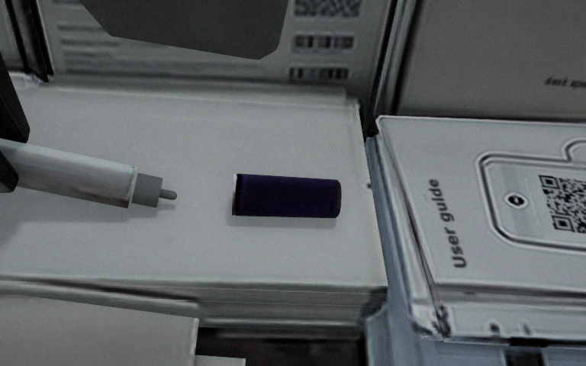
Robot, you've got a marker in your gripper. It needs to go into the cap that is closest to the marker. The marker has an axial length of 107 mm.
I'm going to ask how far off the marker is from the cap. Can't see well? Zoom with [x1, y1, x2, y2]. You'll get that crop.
[50, 80, 280, 310]
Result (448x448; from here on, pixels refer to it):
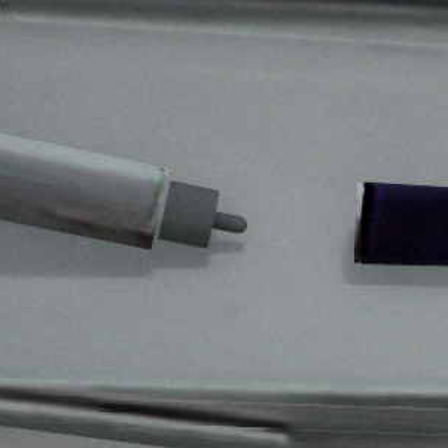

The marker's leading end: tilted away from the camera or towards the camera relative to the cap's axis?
away
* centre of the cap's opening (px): x=356, y=222
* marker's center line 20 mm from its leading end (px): x=116, y=199
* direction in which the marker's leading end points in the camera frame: [0.94, 0.21, 0.26]

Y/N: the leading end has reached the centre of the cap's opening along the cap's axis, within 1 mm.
no
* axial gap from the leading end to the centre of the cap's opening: 17.1 mm
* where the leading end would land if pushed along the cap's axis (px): x=356, y=231
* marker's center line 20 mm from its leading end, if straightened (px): x=117, y=220
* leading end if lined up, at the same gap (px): x=245, y=217
